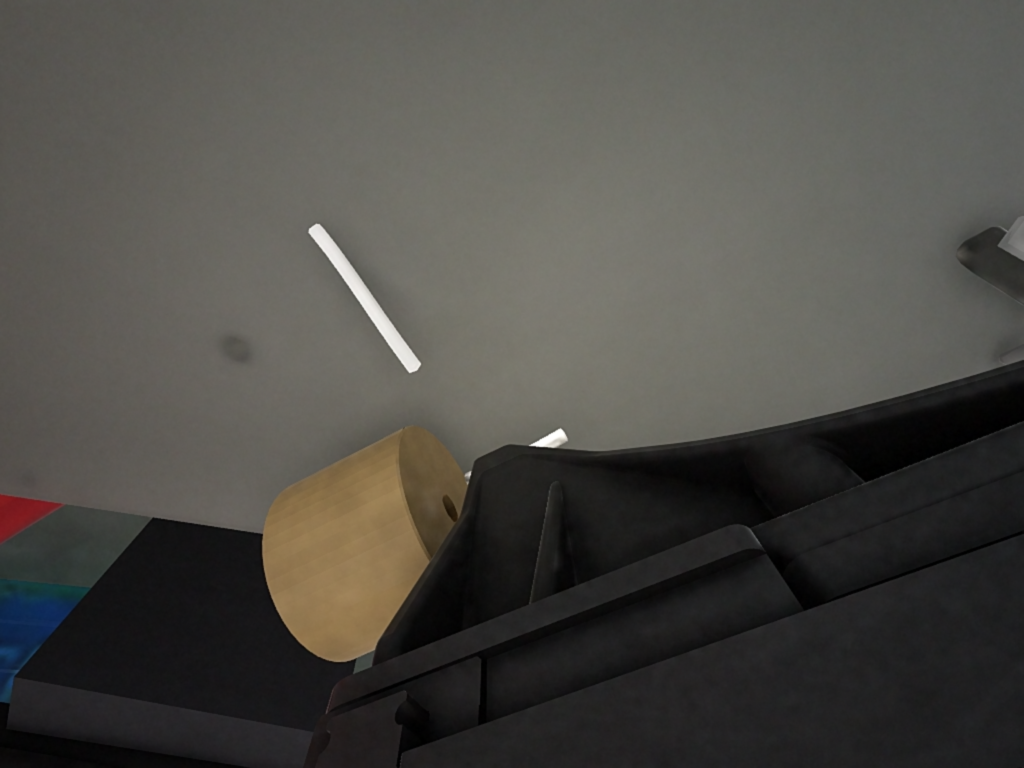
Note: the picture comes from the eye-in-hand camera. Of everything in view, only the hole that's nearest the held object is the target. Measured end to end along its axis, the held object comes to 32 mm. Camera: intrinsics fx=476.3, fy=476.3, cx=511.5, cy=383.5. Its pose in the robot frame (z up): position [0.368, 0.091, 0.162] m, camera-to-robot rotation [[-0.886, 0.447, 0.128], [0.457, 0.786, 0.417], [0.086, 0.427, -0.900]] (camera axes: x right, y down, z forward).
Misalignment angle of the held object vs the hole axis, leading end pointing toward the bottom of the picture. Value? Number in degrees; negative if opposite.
-1
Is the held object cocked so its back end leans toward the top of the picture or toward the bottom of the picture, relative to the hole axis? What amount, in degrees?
down, 1°
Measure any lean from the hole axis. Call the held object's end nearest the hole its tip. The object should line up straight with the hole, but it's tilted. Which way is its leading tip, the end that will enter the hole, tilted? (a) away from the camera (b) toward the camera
a
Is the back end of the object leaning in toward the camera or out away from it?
toward
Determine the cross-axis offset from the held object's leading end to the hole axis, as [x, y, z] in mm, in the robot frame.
[0.0, 3.2, 4.3]
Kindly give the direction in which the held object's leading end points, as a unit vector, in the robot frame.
[0.99, 0.04, -0.09]
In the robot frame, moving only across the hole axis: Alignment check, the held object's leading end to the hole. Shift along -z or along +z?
+z
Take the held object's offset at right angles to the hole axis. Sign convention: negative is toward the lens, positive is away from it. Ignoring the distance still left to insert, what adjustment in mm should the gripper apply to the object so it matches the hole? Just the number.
-1.8
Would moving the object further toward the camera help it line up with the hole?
Yes
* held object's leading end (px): (467, 479)
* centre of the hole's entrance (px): (450, 507)
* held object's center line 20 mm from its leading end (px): (527, 451)
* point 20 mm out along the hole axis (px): (511, 478)
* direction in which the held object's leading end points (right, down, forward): [-0.87, 0.44, 0.23]
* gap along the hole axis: 7.5 mm
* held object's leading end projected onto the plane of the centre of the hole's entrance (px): (445, 490)
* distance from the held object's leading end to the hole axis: 5.4 mm
